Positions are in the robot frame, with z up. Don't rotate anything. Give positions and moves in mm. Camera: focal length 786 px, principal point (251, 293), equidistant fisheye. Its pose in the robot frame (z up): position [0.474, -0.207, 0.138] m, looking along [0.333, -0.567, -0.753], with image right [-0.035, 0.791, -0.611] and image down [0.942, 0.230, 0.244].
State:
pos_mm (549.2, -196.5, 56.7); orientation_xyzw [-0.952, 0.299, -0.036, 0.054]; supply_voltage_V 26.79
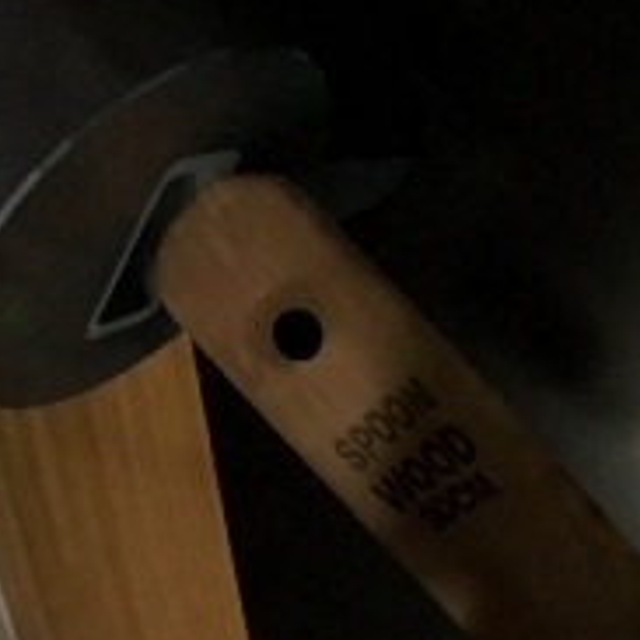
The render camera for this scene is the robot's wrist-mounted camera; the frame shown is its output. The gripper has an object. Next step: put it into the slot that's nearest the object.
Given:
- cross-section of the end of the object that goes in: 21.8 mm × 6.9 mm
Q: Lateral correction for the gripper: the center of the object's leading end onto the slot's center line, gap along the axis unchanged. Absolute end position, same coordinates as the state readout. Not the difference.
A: (555.8, -200.5, 57.6)
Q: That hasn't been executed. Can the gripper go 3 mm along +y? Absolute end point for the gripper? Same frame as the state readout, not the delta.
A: (549.2, -193.5, 56.7)
